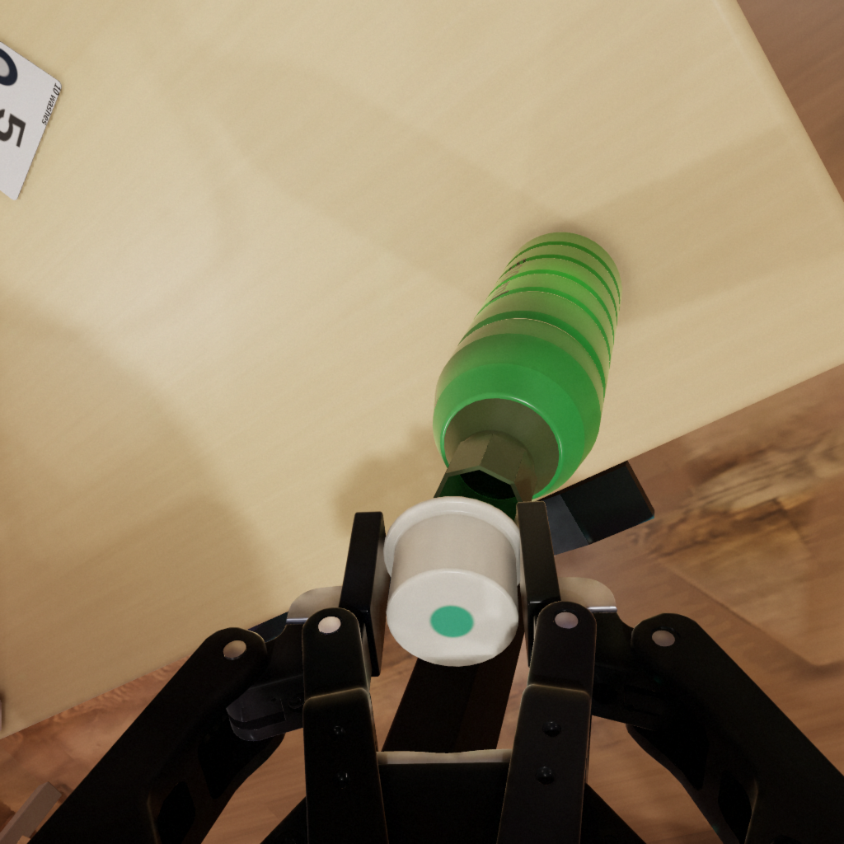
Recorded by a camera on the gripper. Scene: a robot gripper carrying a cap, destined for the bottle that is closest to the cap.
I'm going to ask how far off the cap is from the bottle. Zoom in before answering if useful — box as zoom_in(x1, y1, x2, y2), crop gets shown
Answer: zoom_in(290, 280, 690, 680)
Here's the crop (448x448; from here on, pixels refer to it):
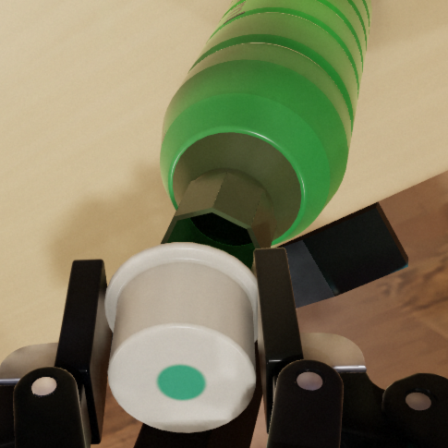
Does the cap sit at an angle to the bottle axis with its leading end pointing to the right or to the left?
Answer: left
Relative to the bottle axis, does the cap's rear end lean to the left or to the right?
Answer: right
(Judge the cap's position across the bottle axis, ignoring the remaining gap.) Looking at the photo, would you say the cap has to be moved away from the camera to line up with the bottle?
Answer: Yes
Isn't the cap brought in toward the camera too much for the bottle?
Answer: Yes
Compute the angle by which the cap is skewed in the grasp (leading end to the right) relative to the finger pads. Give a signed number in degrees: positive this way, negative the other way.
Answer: 2
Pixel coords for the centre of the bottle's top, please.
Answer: (211, 254)
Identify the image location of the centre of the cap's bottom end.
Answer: (185, 305)
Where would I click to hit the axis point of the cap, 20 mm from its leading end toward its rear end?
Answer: (181, 370)
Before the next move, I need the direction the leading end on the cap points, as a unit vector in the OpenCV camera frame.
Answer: [0.07, -0.52, 0.85]
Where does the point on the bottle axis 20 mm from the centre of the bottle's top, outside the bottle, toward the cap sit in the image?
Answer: (194, 298)
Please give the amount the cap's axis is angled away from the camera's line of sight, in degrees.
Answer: 41 degrees
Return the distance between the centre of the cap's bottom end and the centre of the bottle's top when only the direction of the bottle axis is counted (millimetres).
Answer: 39.5 mm
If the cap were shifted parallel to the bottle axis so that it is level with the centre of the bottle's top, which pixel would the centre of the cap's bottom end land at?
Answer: (221, 214)
